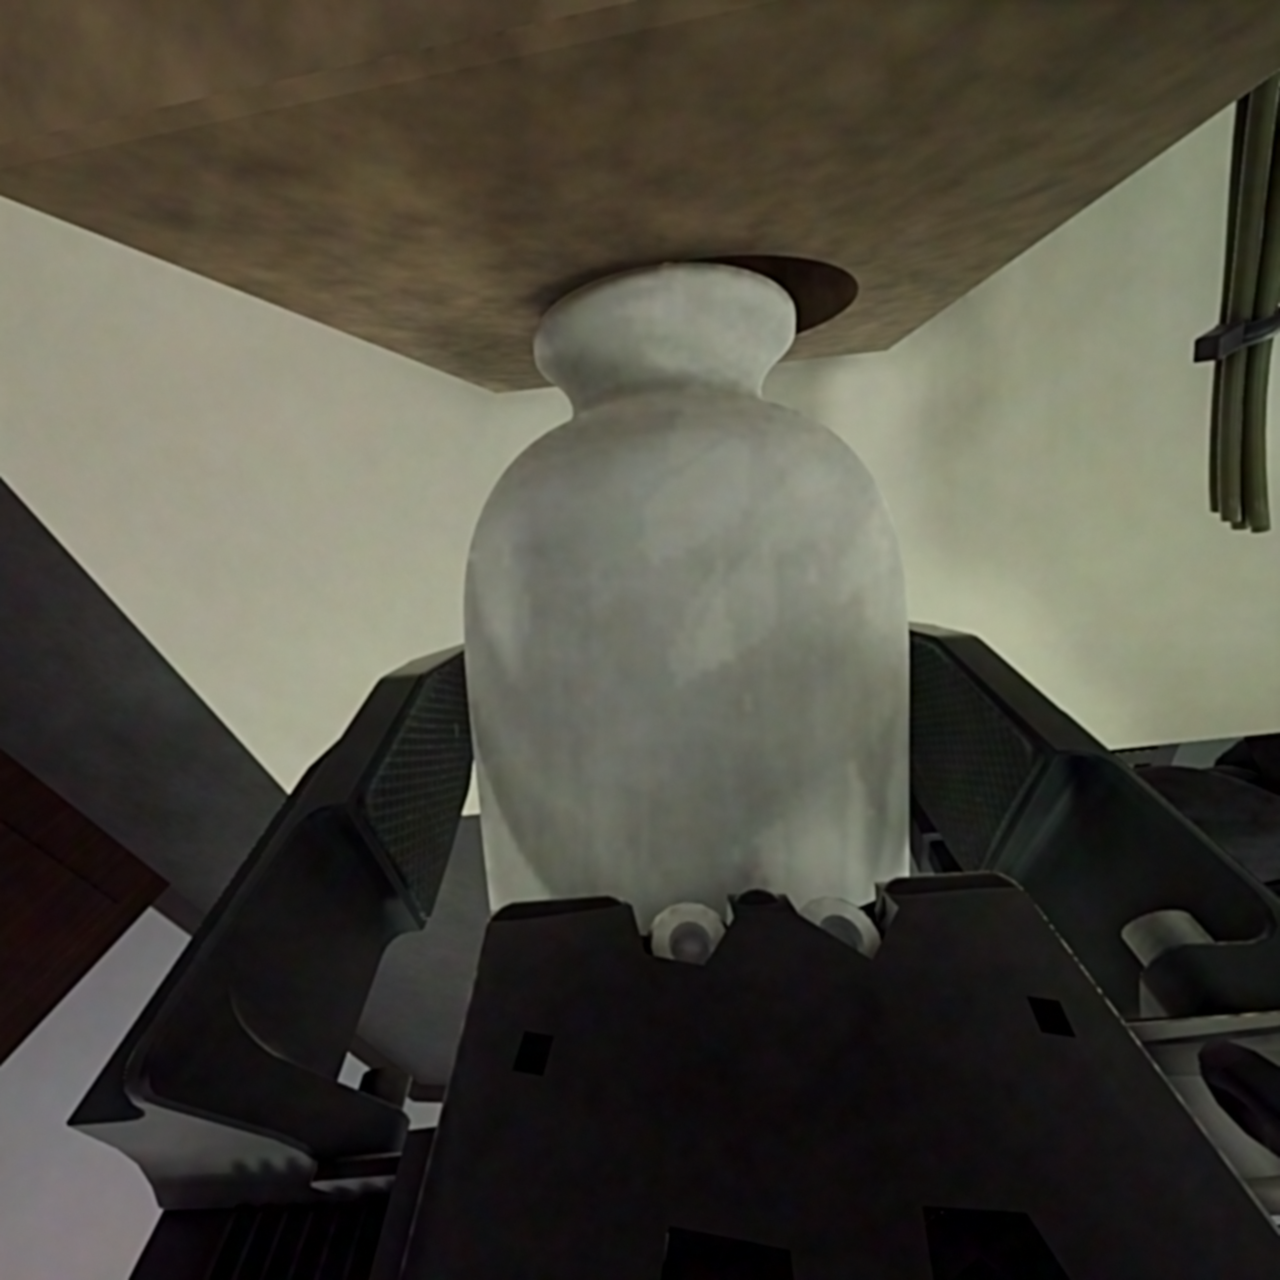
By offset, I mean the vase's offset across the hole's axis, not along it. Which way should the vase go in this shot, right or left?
It should go right.

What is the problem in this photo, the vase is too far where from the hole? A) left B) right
A

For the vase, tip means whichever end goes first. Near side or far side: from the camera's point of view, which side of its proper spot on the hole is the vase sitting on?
Near side

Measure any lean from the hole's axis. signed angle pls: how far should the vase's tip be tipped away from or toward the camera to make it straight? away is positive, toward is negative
-11°
